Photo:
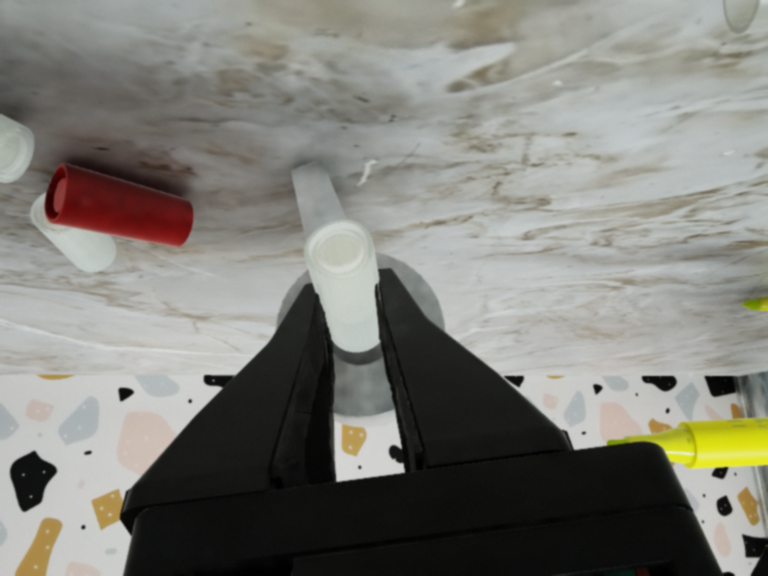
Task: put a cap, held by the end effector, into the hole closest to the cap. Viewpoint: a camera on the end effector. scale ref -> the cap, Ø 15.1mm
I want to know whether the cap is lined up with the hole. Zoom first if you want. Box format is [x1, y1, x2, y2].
[250, 210, 430, 390]
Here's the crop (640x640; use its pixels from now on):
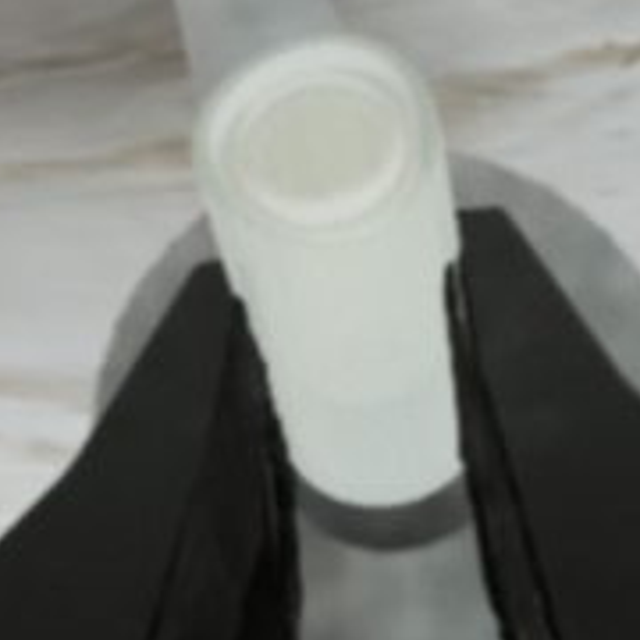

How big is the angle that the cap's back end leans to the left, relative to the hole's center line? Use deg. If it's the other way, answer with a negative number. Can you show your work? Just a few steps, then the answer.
Leading end at [382, 411]
30 mm back along its center line: [330, 190]
If it were straight, that would be at [357, 302]
The difference has a component of 29.9 px to the left
At about 16.57 px/mm, that's 29.9 / 16.57 = 1.8 mm
Its back end leans asin(1.8 / 30) = 3° that way, so its leading end points to the right
Answer: 3

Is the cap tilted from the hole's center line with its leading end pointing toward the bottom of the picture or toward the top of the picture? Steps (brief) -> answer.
Leading end at [382, 411]
30 mm back along its center line: [330, 190]
If it were straight, that would be at [357, 302]
The difference has a component of 116.2 px toward the top of the picture
At about 15.9 px/mm, that's 116.2 / 15.9 = 7.3 mm
Its back end leans asin(7.3 / 30) = 14° that way, so its leading end points toward the bottom of the picture
Answer: down

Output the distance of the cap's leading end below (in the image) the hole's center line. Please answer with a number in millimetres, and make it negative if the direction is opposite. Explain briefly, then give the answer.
Leading end at [382, 411], hole at [390, 432]
Gap along the axis ≈ 7.6 mm
Pushed straight in, it lands at [387, 433]
Its miss has a component of 1.6 px toward the bottom of the picture
Scale that way ≈ 13.05 px/mm
Offset = 1.6 / 13.05 = 0.1 mm
Answer: 0.1

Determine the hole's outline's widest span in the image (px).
241

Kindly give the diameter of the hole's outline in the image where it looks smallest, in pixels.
234

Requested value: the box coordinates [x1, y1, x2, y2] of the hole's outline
[271, 316, 510, 550]

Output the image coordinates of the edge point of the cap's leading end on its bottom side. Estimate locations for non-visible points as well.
[378, 507]

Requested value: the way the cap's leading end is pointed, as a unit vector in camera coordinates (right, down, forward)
[0.07, 0.50, 0.86]

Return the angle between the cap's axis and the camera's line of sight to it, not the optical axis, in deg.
27
